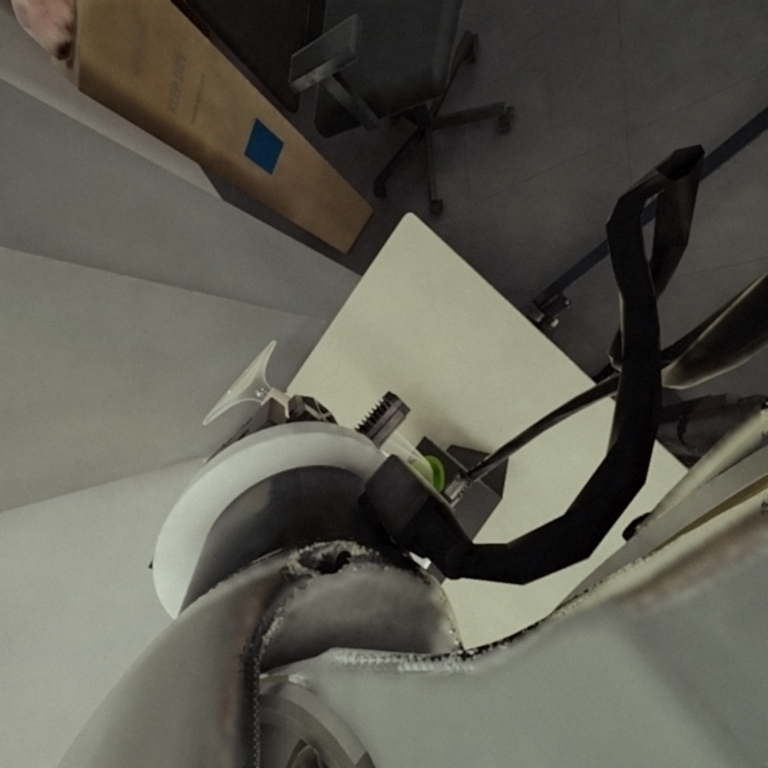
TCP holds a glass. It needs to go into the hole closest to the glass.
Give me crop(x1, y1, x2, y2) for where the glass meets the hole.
crop(190, 290, 530, 630)
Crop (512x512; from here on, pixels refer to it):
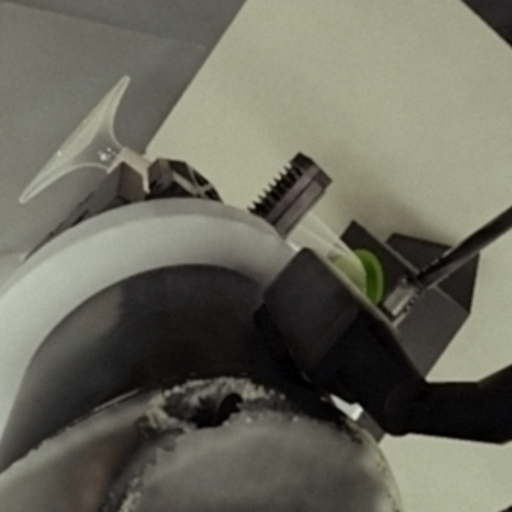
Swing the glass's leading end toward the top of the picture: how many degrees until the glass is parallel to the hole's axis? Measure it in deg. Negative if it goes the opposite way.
-1
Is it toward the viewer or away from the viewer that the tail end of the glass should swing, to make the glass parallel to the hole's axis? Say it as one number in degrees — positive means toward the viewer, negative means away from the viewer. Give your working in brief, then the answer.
If it were straight, the glass would be seen about 57° from end-on
It's seen about 47° from end-on
Its tail end leans 57 - 47 = 10° toward the viewer, so its leading end points away from the viewer
Answer: -10
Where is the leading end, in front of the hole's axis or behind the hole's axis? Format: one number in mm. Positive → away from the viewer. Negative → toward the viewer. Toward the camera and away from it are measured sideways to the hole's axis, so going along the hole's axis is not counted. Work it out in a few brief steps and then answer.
Leading end at (331, 292), hole at (342, 299)
Gap along the axis ≈ 9.1 mm
Pushed straight in, it lands at (341, 299)
Its miss has a component of 0.6 px away from the viewer
Scale that way ≈ 0.89 px/mm
Offset = 0.6 / 0.89 = 0.7 mm
Answer: +0.7
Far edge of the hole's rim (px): (320, 286)
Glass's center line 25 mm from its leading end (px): (305, 277)
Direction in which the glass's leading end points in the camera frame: [0.70, 0.58, 0.41]
